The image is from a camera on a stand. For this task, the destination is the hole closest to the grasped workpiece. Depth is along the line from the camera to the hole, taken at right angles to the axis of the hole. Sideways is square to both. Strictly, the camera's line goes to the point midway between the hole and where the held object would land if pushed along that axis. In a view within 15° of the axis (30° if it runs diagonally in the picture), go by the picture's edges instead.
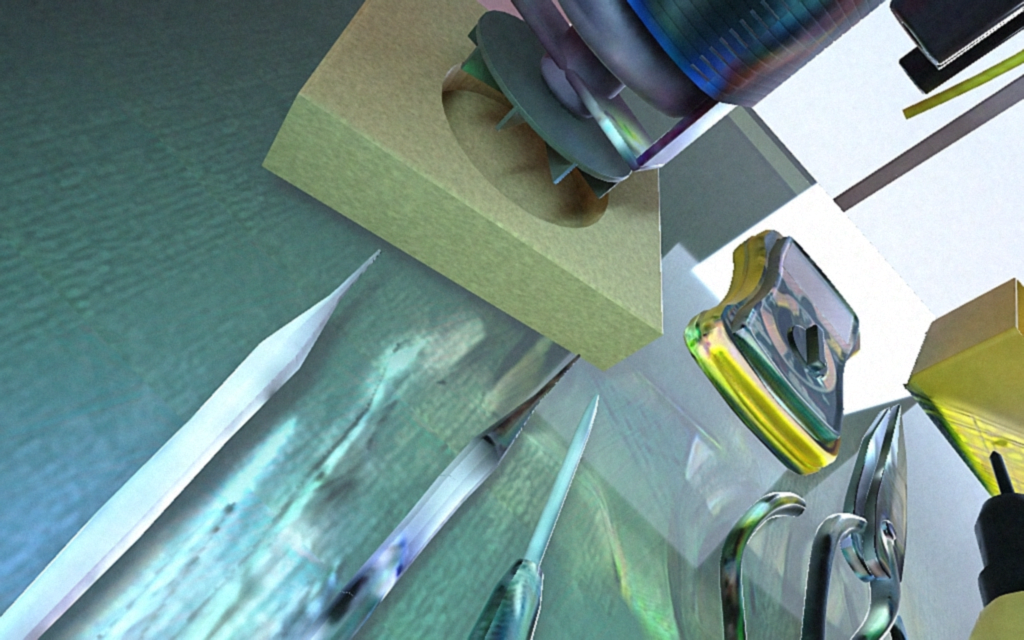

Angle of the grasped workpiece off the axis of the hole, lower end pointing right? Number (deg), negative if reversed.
-2.6

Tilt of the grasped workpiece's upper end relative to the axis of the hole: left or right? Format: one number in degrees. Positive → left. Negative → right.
-2.6

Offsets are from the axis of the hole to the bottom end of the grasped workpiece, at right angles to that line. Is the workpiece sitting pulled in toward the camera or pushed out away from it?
Pushed out away from the camera, 5 mm.

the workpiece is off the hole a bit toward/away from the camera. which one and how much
away, 5 mm

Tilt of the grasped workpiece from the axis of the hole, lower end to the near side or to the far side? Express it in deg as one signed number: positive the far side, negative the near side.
-6.1

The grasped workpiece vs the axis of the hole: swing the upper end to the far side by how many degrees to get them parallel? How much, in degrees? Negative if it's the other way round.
-6.1
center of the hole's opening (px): (531, 141)
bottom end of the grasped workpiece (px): (540, 115)
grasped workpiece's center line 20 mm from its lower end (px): (585, 70)
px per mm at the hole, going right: 3.1
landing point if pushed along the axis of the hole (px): (528, 129)
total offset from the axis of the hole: 6 mm
